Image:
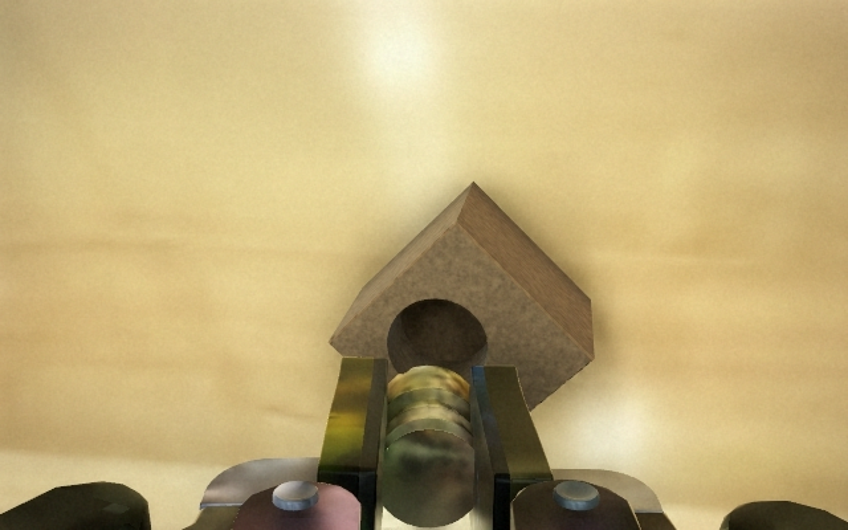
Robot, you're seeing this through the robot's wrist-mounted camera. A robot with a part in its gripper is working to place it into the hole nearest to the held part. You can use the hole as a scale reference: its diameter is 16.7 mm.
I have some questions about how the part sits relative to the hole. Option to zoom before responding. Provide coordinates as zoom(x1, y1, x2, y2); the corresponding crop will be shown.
zoom(310, 230, 610, 530)
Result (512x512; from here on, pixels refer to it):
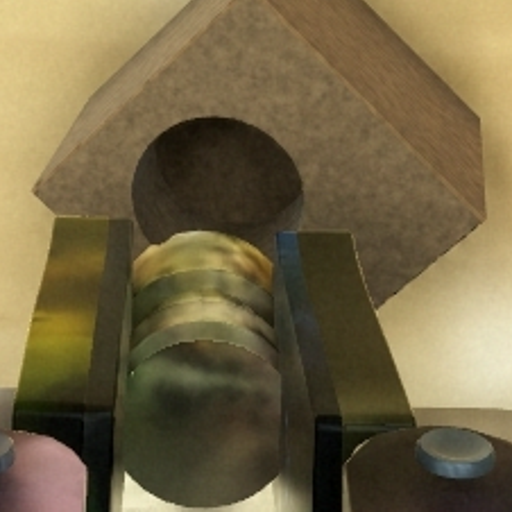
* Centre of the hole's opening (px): (217, 198)
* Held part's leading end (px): (201, 304)
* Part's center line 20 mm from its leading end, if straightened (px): (164, 420)
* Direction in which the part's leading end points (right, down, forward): [-0.01, -0.28, 0.96]
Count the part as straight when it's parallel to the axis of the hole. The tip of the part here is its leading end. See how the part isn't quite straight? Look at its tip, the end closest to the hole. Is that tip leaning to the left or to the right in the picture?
Left
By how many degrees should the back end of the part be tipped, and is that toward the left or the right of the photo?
8°, toward the left.
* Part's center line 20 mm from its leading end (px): (206, 414)
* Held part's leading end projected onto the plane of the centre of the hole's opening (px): (219, 246)
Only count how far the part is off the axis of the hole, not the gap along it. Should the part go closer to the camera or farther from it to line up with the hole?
Closer
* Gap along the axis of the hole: 12.4 mm
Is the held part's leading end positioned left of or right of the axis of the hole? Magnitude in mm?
Right, 1.7 mm
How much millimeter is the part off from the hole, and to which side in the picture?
1.7 mm to the right
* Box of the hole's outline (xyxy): [132, 117, 303, 277]
